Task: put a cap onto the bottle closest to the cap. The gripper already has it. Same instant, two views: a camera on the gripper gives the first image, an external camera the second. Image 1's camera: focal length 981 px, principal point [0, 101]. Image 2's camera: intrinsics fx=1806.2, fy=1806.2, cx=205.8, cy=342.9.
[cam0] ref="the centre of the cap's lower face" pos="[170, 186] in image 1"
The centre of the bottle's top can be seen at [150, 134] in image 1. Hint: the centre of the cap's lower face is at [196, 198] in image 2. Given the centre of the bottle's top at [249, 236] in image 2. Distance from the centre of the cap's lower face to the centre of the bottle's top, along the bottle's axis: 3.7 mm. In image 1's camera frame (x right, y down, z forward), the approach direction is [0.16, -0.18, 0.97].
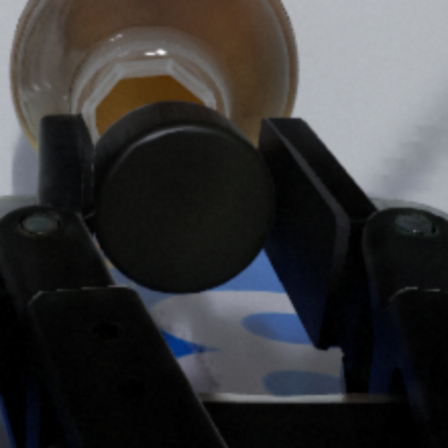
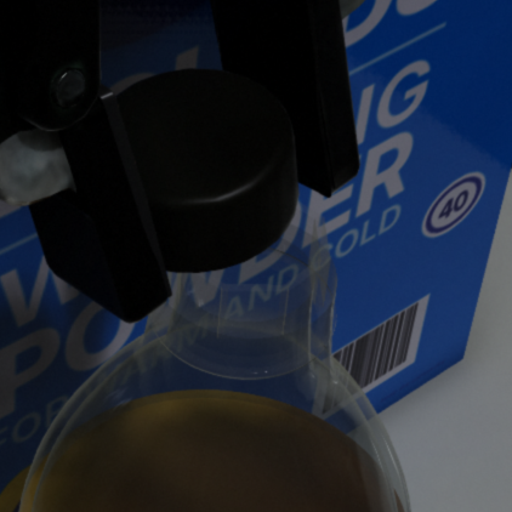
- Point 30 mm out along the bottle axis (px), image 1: [148, 179]
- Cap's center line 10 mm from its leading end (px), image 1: [181, 204]
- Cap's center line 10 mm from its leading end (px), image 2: [191, 148]
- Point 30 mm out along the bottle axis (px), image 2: [269, 69]
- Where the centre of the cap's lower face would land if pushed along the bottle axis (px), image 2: [194, 217]
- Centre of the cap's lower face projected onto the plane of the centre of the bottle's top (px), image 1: [170, 180]
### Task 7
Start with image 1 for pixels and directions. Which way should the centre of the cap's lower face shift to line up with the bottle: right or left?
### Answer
Left
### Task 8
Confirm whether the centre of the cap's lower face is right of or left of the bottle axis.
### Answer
Right
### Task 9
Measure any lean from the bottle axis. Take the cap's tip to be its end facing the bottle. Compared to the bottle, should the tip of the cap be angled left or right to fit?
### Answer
Right.
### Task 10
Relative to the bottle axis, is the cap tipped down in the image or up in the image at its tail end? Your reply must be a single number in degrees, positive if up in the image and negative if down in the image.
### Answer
-2
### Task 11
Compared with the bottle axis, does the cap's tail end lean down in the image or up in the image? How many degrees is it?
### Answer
2 deg down
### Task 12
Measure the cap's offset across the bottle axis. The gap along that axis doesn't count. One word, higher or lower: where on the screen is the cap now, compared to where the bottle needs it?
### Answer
lower
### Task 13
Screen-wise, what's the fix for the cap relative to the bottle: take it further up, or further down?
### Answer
Take it further up on the screen.
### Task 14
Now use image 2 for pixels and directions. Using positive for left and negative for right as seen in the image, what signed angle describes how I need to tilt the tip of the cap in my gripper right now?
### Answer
8°
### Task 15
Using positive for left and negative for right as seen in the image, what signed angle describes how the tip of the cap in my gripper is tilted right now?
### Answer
-8°
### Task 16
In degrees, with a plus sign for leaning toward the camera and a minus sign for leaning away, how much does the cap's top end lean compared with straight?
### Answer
+6°
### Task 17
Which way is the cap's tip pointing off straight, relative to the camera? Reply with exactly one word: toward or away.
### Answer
away
